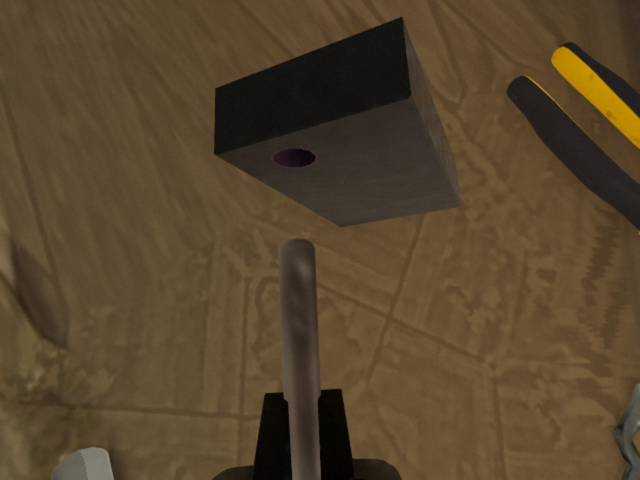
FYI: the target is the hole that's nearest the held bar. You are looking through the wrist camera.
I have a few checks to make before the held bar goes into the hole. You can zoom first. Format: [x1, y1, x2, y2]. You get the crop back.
[130, 120, 450, 440]
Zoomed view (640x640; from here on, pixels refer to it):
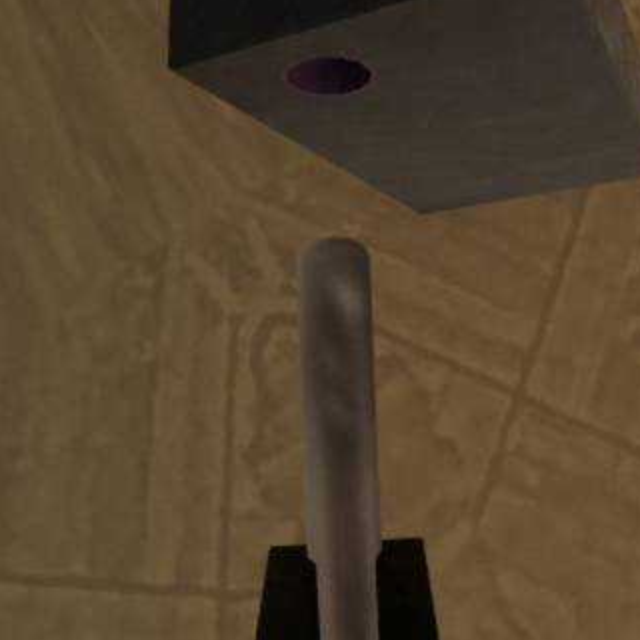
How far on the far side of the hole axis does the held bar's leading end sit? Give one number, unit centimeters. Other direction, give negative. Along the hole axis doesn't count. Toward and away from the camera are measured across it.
0.24
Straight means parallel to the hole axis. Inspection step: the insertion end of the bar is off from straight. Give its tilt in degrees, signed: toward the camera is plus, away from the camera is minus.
12°
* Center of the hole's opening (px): (329,77)
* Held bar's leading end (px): (331,236)
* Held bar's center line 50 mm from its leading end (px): (347,545)
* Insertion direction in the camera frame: [-0.05, -0.97, 0.24]
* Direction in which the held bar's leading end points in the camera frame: [-0.05, -1.00, 0.03]
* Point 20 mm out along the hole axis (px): (333,190)
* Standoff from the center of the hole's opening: 2.70 cm
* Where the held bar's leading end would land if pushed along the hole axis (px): (326,83)
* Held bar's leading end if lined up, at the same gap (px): (334,232)
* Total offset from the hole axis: 0.25 cm
